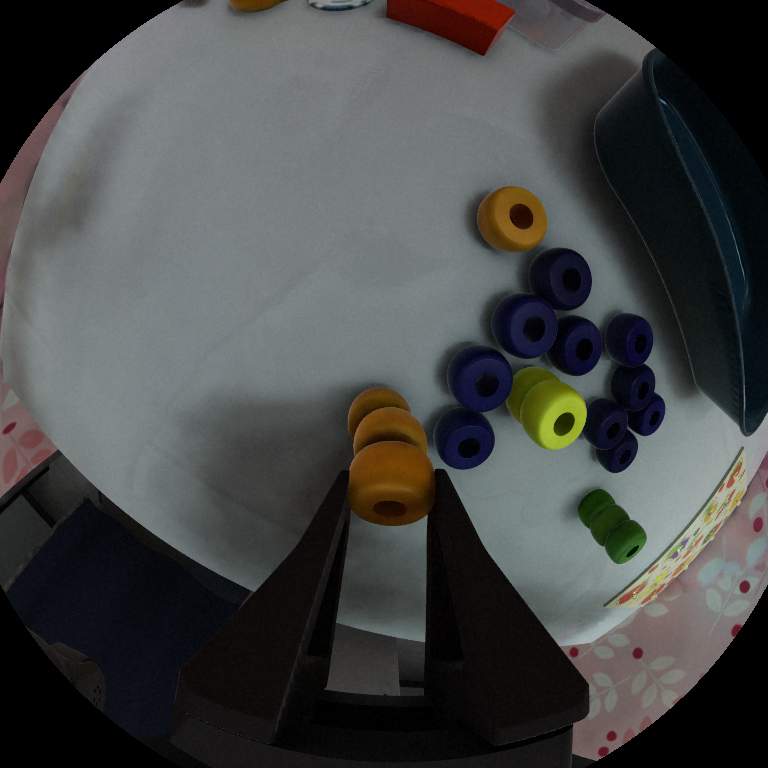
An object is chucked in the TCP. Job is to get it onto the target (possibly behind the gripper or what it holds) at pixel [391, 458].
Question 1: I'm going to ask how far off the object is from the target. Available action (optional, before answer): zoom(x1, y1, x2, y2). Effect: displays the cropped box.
zoom(310, 370, 480, 540)
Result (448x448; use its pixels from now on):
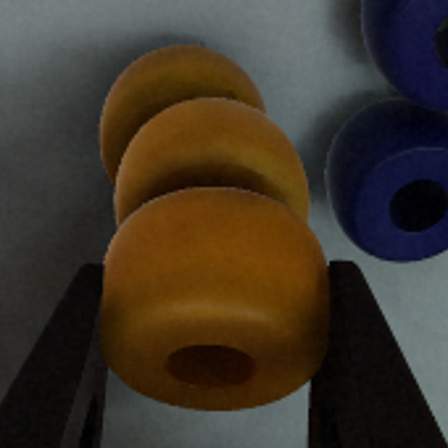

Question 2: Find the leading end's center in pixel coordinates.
(217, 246)

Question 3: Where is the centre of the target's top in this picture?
(214, 233)

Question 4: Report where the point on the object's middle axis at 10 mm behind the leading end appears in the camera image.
(213, 309)

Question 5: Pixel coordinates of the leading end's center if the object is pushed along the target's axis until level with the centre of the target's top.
(215, 220)

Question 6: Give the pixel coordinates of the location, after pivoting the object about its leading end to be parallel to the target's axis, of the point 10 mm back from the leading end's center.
(221, 293)

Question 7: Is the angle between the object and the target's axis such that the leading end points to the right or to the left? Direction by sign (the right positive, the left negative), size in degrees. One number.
5.9

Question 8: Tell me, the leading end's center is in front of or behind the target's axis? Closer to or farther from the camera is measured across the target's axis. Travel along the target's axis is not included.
in front

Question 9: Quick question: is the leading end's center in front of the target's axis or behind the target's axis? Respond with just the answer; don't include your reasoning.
in front

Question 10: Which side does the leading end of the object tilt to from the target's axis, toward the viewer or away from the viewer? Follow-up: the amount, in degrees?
toward, 16.2°

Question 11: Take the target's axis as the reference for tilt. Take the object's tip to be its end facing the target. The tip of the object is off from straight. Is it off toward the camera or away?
toward
